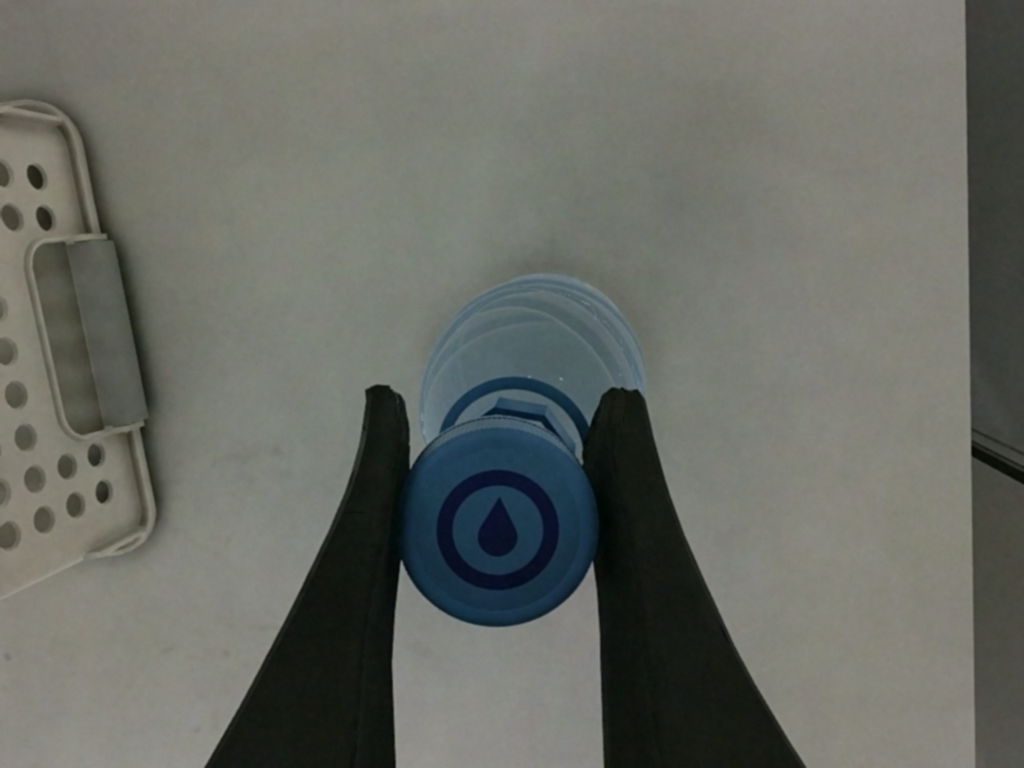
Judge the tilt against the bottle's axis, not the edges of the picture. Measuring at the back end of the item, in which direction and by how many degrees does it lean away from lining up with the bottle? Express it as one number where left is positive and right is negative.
-5°
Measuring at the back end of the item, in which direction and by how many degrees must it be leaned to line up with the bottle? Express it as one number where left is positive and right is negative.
+5°
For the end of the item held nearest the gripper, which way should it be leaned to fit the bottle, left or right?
left
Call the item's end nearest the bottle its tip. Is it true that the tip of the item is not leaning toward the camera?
Yes
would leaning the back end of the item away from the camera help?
yes
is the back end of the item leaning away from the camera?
no
